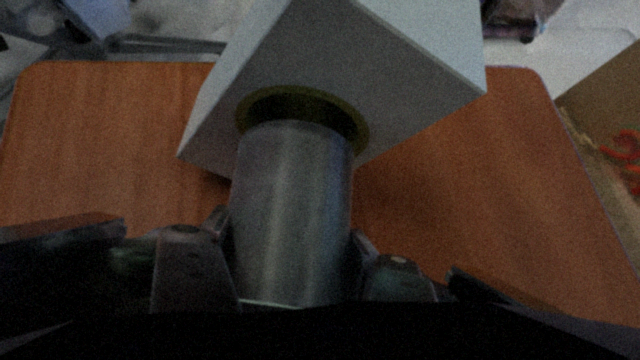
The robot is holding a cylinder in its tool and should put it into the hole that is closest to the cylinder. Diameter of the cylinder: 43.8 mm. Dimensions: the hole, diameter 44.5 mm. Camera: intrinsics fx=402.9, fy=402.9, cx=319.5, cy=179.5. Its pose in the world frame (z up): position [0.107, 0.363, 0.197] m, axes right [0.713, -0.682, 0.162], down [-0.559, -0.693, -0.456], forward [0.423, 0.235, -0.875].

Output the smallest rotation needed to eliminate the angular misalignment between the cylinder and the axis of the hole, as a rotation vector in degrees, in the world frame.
[0, 0, -3]
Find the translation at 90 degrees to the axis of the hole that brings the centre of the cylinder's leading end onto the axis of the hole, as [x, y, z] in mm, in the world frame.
[0.1, -0.1, 2.5]
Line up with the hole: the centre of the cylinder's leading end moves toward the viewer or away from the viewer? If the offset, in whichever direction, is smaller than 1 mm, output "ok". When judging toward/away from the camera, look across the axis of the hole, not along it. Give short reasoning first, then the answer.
Leading end at (296, 153), hole at (301, 131)
Gap along the axis ≈ 8.6 mm
Pushed straight in, it lands at (300, 135)
Its miss has a component of 3.7 px away from the viewer
Scale that way ≈ 1.45 px/mm
Offset = 3.7 / 1.45 = 2.6 mm
Answer: Toward
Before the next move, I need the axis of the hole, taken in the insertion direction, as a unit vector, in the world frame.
[0.78, 0.62, 0.00]
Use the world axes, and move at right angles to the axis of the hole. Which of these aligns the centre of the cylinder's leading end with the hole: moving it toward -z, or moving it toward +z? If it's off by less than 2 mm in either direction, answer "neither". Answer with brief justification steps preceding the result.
Move to the right ≈ 0.2 mm, along [0.62, -0.78, 0.01]
Move away from the viewer ≈ -2.5 mm, along [0.01, -0.01, -1.00]
z: 0.2 × 0.01 + -2.5 × -1.0 = 2.5 mm
Answer: +z
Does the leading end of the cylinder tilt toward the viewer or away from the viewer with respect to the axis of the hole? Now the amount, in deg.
0 deg
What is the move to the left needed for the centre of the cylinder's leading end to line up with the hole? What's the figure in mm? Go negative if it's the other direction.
-0.2
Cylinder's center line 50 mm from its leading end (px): (281, 284)
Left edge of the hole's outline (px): (244, 120)
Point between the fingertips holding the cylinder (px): (285, 244)
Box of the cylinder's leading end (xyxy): [239, 119, 354, 180]
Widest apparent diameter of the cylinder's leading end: 115 px
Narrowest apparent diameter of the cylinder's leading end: 60 px
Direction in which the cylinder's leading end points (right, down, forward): [0.08, -0.88, 0.47]
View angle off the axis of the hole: 55 deg
